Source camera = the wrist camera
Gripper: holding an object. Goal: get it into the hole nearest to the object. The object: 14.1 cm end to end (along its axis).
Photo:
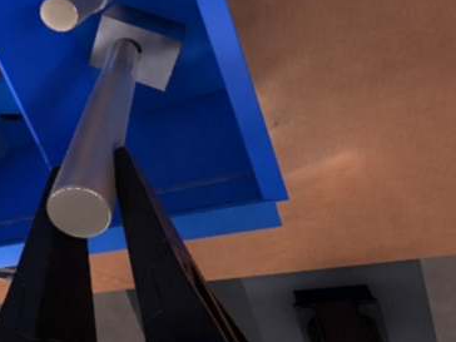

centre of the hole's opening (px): [126, 52]
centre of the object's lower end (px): [123, 53]
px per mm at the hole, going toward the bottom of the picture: 1.5
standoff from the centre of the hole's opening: 15.8 mm
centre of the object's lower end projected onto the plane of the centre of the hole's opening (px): [127, 46]
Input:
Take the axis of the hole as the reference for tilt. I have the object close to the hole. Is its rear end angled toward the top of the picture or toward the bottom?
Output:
Bottom
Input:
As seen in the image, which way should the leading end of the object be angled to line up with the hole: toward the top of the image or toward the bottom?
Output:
bottom
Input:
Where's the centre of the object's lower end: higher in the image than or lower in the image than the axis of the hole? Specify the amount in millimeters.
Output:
4.3 mm higher
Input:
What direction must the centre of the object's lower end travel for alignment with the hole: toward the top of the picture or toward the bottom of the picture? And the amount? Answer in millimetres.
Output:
4.3 mm down
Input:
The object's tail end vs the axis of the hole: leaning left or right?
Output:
right
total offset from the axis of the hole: 4.4 mm
